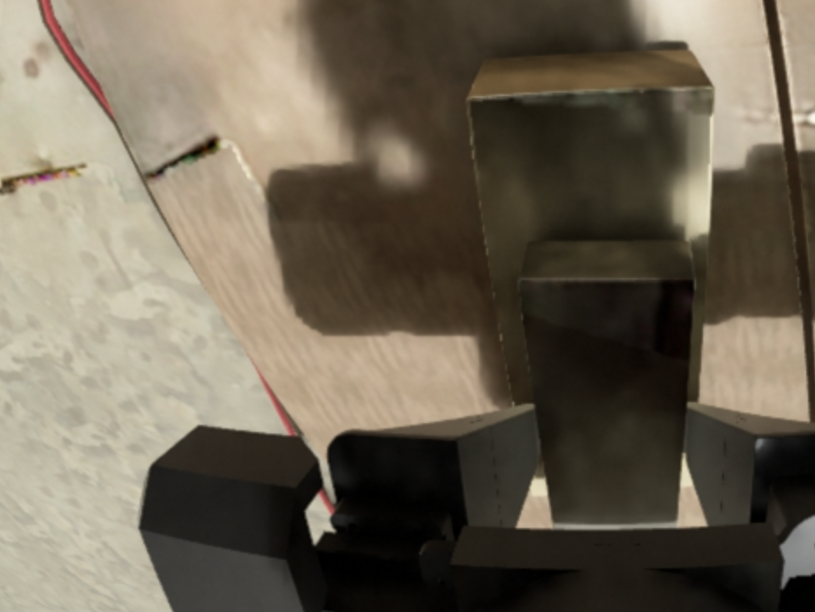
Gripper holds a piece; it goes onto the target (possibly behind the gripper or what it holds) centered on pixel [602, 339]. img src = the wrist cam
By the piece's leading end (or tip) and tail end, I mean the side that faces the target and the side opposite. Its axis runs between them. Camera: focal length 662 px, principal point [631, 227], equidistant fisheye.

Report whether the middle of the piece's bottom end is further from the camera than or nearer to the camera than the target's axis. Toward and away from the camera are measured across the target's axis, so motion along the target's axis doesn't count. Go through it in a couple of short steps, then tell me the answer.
Leading end at [612, 392], target at [602, 339]
Gap along the axis ≈ 3.8 mm
Pushed straight on, it lands at [611, 384]
Its miss has a component of 45.6 px further from the camera
Scale that way ≈ 2.46 px/mm
Offset = 45.6 / 2.46 = 18.5 mm
Answer: further
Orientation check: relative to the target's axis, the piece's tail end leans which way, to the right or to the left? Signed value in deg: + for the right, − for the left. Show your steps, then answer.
Leading end at [612, 392]
10 mm back along its center line: [611, 416]
If it were straight, that would be at [614, 416]
The difference has a component of 2.6 px to the left
At about 3.42 px/mm, that's 2.6 / 3.42 = 0.8 mm
Its tail end leans asin(0.8 / 10) = 5° that way, so its leading end points to the right
Answer: -5
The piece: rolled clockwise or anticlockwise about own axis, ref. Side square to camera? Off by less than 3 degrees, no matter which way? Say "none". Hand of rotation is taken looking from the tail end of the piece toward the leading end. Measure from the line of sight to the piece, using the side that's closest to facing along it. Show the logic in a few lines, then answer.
Across its leading end, its midline runs from [543, 392] to [681, 392]
Square to the camera, that would run from [543, 390] to [681, 394]
So it's rolled about 2° anticlockwise
Answer: none
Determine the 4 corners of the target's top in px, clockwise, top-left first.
[463, 96], [717, 84], [693, 487], [530, 497]
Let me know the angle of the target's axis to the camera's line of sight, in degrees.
40 degrees
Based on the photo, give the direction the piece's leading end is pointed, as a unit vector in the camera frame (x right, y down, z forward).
[0.00, -0.51, 0.86]
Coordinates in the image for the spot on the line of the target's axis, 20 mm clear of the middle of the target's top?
[606, 386]
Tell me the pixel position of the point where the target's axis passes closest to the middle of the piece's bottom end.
[603, 347]
